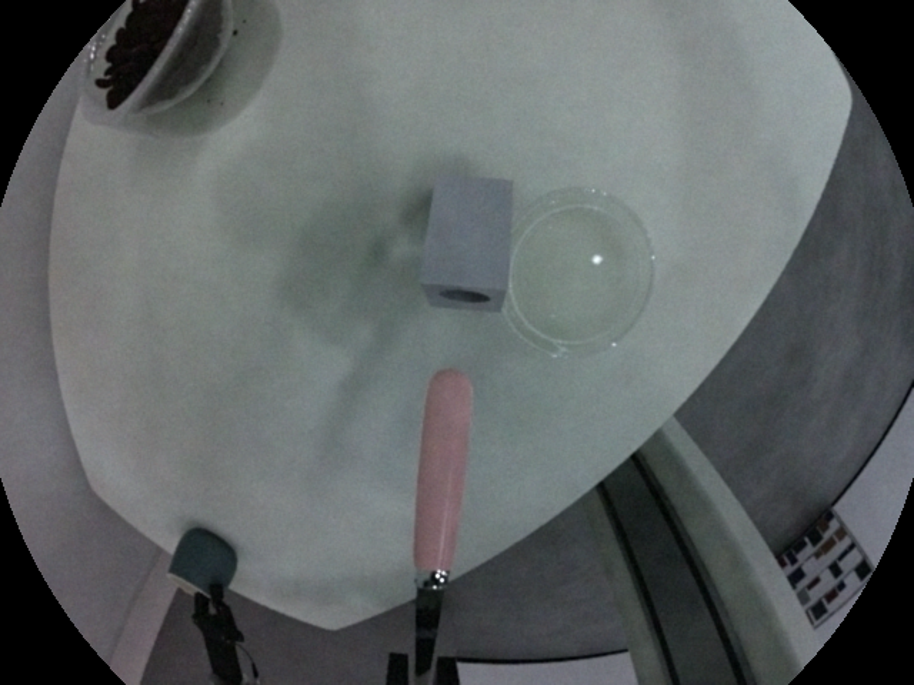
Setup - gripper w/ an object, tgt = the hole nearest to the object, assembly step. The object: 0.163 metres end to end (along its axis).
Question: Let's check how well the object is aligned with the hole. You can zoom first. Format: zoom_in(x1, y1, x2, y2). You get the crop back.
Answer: zoom_in(310, 220, 600, 510)
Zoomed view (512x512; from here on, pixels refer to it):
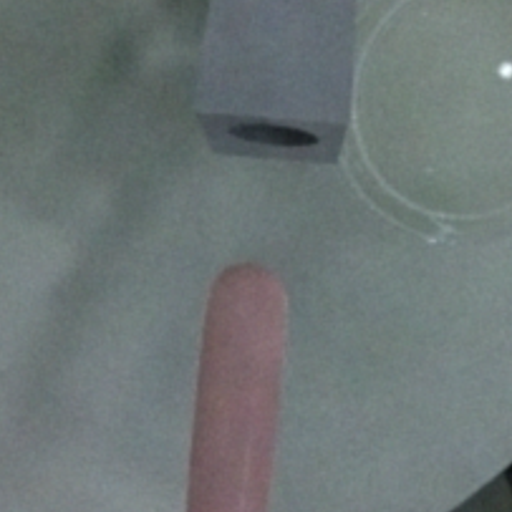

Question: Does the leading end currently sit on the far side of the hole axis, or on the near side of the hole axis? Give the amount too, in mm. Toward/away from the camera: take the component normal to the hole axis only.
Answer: 5.7 mm to the far side

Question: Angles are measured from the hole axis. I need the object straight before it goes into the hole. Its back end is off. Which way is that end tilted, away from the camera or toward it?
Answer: Toward the camera.

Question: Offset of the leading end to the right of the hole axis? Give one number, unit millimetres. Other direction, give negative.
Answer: -1.8
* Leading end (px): [250, 264]
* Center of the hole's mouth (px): [273, 135]
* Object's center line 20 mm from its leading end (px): [239, 371]
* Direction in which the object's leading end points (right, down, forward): [0.09, -0.92, 0.38]
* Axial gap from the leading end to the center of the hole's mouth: 23.1 mm
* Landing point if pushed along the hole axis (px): [263, 143]
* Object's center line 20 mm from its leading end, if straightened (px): [239, 372]
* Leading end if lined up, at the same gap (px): [261, 262]
